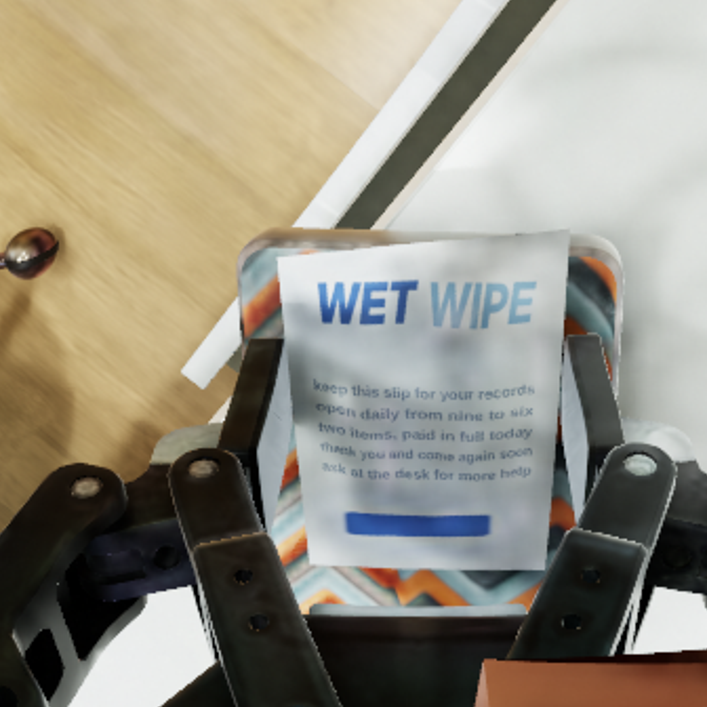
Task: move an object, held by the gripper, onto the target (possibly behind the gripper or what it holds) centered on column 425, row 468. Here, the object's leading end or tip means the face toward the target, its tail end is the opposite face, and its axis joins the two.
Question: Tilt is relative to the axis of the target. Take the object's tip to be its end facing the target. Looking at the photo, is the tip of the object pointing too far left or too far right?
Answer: It's pointing too far left.

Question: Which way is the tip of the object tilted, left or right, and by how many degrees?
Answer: Left, 6 degrees

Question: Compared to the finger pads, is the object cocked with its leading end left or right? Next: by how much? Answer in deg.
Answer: Unclear from this view: probably between 9 deg left and 25 deg right. A closer look or another angle would help.

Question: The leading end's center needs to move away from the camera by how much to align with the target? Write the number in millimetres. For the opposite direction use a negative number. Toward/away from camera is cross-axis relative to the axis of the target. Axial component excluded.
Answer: 16.7

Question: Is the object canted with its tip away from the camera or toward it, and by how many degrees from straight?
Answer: Tip toward the camera, 9°

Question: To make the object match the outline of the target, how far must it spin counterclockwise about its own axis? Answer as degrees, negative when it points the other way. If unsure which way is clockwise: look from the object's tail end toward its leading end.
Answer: 0
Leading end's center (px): [424, 422]
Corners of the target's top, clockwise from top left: [231, 239], [626, 250], [592, 653], [261, 629]
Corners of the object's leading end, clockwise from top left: [275, 238], [568, 239], [545, 568], [309, 561]
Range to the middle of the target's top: 22.9 cm
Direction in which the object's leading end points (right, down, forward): [0.11, -0.37, 0.92]
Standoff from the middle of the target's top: 10.1 mm
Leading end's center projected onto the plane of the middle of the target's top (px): [430, 400]
